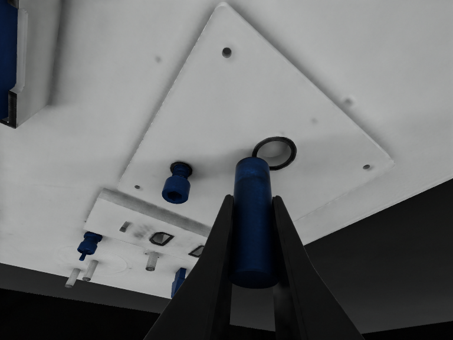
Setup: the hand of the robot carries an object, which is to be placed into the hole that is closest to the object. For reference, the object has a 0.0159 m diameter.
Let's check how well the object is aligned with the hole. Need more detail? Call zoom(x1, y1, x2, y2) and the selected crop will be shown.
zoom(140, 90, 380, 330)
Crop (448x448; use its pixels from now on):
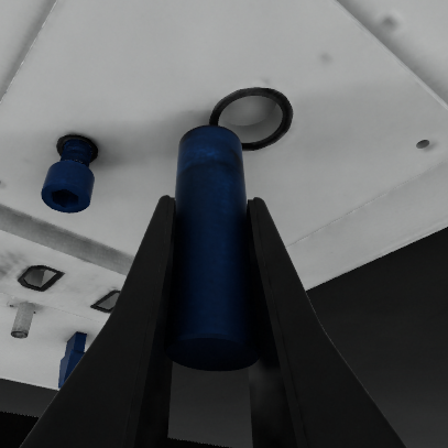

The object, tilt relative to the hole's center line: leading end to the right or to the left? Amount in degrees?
right, 3°

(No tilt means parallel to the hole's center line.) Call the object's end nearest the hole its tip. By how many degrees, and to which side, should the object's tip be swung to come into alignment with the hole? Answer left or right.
3 degrees, left

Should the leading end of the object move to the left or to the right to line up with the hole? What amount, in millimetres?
right, 11.3 mm

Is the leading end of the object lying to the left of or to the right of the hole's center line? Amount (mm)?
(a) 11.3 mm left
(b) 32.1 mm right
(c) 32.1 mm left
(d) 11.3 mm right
a

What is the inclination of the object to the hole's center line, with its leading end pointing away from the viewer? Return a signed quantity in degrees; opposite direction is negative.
1

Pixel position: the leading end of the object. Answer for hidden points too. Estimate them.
[209, 147]

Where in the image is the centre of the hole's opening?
[250, 121]

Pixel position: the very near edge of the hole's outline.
[247, 96]

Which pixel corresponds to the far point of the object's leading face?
[214, 168]

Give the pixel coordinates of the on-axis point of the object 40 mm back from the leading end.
[210, 299]

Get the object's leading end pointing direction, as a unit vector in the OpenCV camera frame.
[0.08, -0.69, 0.72]

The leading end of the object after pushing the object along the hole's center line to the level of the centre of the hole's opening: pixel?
[207, 125]
